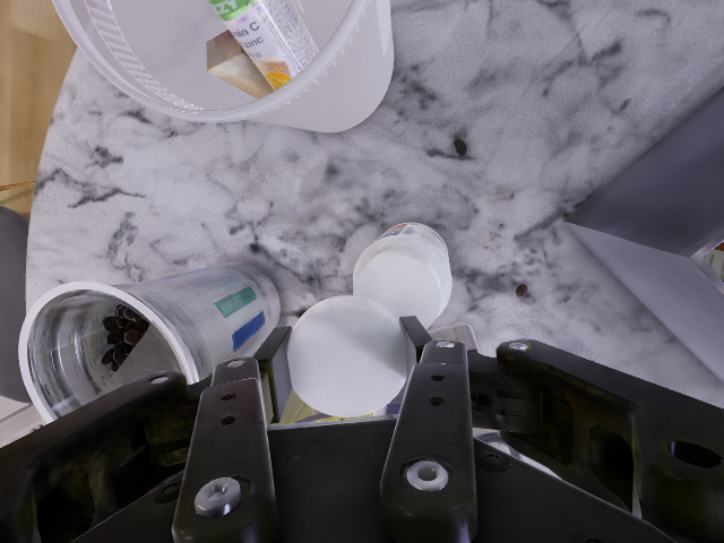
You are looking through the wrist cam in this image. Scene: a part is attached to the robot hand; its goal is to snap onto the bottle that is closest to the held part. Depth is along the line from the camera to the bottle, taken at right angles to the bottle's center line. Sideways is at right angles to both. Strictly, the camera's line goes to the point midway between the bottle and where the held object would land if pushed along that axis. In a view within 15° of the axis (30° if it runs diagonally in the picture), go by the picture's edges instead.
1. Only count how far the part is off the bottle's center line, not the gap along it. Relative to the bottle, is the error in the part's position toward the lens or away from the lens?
Away from the lens
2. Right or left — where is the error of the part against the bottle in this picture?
Left
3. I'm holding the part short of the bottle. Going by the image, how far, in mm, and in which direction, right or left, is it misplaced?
9.4 mm, left
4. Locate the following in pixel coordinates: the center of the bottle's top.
(395, 298)
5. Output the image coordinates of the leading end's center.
(347, 350)
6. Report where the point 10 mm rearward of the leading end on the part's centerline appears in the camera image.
(347, 363)
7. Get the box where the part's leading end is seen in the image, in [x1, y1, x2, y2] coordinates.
[289, 295, 405, 401]
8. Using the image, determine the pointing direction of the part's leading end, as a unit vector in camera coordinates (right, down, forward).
[-0.02, -0.25, 0.97]
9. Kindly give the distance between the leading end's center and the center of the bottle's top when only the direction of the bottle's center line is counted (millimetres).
29.4 mm
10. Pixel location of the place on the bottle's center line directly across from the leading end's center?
(387, 321)
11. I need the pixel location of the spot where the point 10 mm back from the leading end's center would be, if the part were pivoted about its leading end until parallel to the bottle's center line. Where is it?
(341, 362)
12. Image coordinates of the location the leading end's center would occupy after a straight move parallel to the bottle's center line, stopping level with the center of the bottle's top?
(362, 323)
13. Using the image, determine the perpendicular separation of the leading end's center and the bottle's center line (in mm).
20.7 mm
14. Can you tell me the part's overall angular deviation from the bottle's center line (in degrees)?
13°
